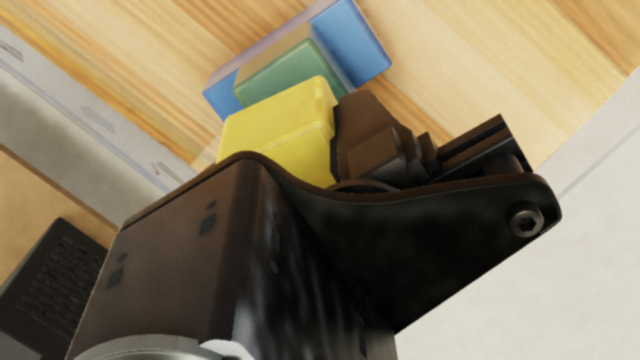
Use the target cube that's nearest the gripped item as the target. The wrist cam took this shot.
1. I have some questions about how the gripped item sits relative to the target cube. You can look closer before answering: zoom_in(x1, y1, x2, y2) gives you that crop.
zoom_in(160, 0, 420, 260)
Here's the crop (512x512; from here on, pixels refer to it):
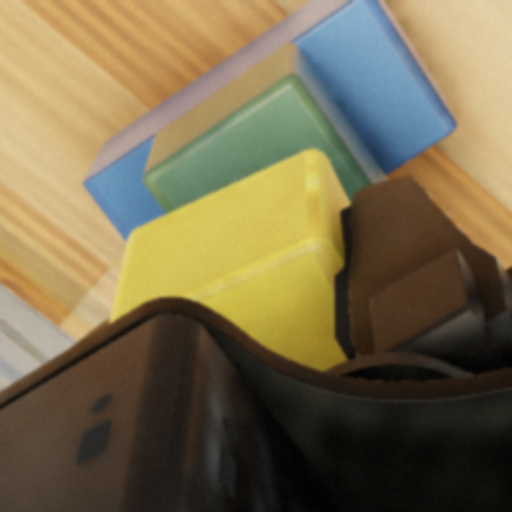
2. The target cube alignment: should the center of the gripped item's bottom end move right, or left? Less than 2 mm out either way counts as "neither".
neither
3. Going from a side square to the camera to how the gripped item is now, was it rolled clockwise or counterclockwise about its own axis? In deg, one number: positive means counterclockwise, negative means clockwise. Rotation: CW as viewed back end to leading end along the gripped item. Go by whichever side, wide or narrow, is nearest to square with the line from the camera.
27.5
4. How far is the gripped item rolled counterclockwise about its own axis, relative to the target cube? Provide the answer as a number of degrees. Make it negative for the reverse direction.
-8.4
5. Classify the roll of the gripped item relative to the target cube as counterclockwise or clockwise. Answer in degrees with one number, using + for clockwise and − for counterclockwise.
8.4
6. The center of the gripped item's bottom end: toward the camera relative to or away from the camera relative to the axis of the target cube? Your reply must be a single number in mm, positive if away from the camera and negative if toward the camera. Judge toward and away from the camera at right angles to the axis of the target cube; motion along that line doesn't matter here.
2.3
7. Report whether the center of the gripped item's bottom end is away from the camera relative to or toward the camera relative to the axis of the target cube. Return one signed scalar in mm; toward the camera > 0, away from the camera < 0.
-2.3
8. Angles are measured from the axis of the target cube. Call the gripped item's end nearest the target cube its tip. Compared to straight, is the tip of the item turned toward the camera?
Yes
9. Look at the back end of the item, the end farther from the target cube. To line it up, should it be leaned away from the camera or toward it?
Toward it
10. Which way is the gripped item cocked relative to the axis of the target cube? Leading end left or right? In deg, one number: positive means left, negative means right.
-0.2
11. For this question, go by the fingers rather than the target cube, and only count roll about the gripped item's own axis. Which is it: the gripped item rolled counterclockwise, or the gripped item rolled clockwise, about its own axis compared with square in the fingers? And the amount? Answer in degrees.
7.3 degrees clockwise
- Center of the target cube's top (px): (272, 206)
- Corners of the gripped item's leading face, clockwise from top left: (121, 231), (320, 140), (414, 322), (225, 402)
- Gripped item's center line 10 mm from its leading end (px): (270, 312)
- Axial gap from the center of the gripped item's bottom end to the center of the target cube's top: 27.3 mm
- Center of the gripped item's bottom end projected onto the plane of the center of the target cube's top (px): (271, 220)
